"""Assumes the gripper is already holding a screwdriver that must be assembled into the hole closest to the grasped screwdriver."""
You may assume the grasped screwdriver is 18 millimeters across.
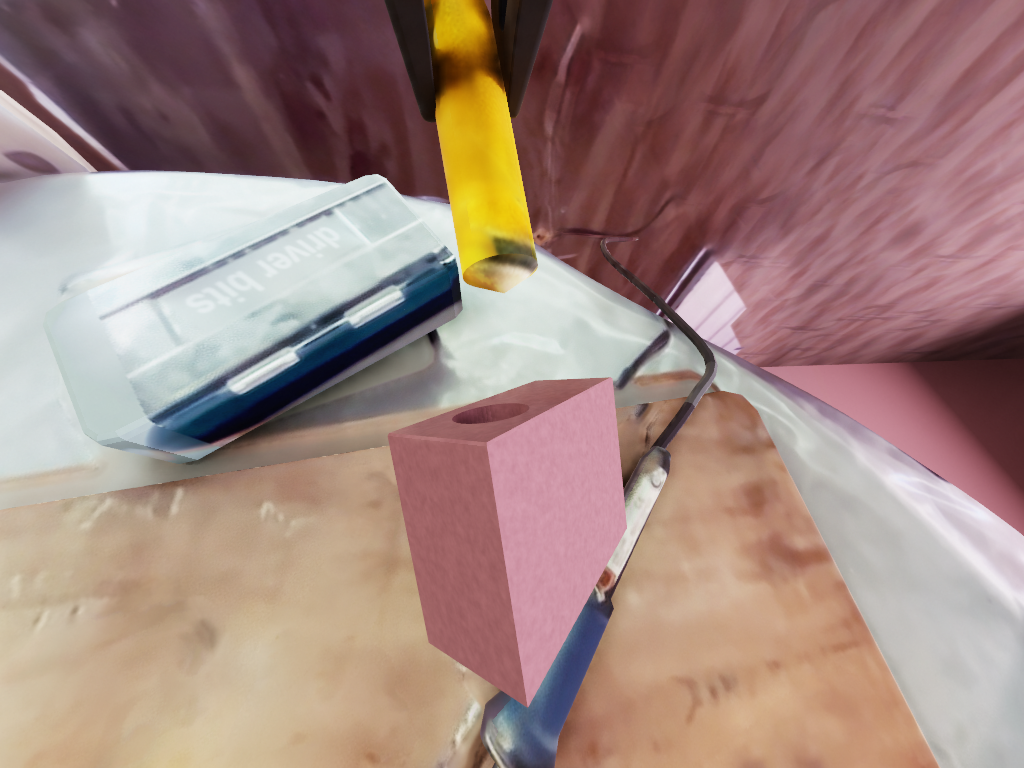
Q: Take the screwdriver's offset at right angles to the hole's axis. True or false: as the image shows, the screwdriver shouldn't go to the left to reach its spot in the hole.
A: False

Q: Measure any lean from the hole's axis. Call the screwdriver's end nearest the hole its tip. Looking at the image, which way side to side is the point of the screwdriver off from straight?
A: Right

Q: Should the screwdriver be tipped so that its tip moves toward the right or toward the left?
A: Its tip should move toward the left.

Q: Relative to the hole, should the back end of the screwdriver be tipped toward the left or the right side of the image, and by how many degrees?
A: Toward the right side, 2 degrees

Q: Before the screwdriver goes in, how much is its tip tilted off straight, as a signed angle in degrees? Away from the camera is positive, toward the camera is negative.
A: -13°

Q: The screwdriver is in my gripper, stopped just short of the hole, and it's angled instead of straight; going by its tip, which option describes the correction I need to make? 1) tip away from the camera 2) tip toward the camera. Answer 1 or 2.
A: 1
